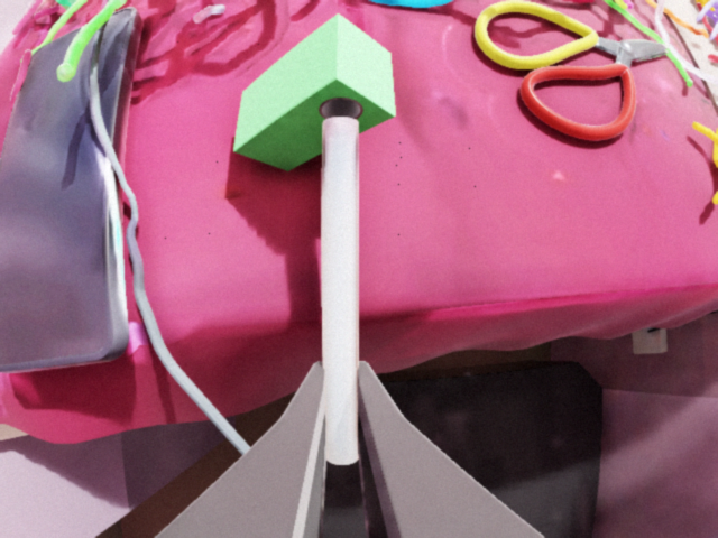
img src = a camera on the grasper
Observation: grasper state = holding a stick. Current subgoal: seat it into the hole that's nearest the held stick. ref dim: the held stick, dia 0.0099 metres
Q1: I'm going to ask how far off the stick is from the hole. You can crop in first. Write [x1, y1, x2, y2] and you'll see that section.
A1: [220, 40, 420, 240]
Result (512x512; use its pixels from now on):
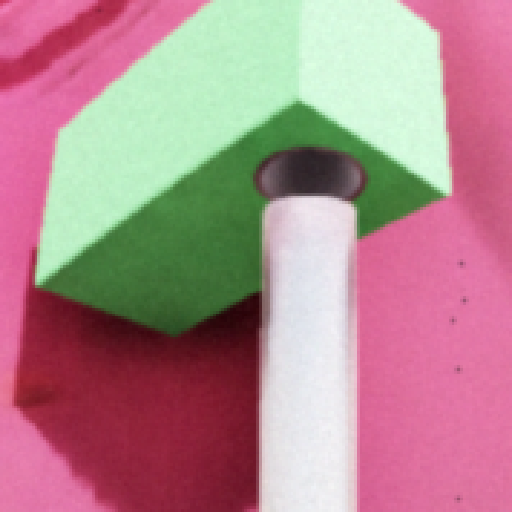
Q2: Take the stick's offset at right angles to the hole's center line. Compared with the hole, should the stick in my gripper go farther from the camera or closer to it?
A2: It should go closer to the camera.
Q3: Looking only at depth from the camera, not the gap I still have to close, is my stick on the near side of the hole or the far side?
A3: It's on the far side.
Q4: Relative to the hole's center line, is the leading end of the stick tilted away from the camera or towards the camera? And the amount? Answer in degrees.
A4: 14° towards
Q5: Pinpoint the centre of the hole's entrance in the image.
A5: [310, 180]
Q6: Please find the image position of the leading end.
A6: [309, 211]
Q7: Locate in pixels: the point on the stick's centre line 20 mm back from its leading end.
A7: [308, 390]
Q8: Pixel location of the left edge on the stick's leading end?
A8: [263, 211]
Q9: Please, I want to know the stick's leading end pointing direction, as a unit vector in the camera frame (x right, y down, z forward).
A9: [0.00, -1.00, -0.04]
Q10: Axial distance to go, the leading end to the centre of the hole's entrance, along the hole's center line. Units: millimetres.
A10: 3.1 mm
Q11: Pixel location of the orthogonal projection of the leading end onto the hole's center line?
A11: [310, 202]
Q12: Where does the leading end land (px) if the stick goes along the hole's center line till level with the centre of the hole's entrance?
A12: [309, 189]
